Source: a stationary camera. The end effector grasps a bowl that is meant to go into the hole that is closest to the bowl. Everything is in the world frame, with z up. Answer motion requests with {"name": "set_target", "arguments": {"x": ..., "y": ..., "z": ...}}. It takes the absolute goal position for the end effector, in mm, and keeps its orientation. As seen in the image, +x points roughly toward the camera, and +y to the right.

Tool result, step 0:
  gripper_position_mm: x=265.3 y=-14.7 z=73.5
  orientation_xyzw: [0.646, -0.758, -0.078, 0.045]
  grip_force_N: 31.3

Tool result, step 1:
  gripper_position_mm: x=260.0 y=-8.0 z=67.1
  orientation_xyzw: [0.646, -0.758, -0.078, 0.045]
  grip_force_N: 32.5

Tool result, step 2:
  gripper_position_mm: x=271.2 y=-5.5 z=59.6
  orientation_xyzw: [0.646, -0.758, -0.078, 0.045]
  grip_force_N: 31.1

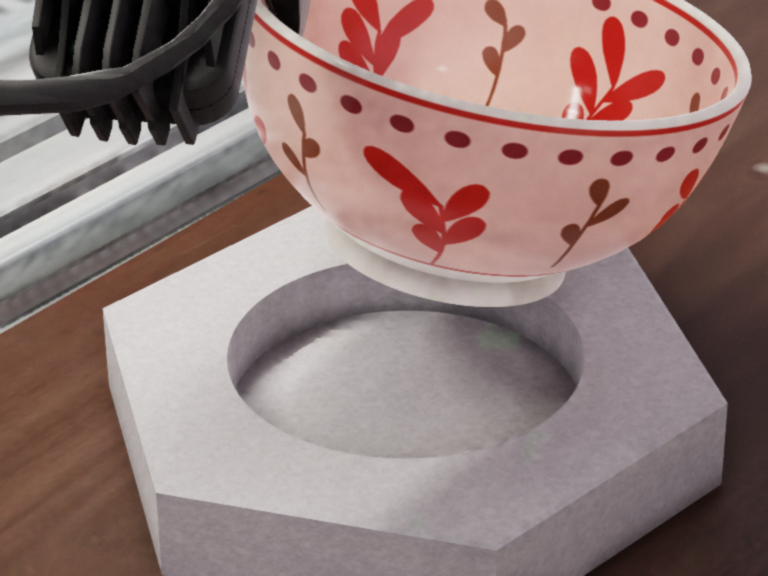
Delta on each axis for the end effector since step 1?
x=11.2 y=2.5 z=-7.5
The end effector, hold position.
{"name": "set_target", "arguments": {"x": 271.2, "y": -5.5, "z": 59.6}}
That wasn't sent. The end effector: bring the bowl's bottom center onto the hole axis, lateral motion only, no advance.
{"name": "set_target", "arguments": {"x": 290.9, "y": -14.5, "z": 59.6}}
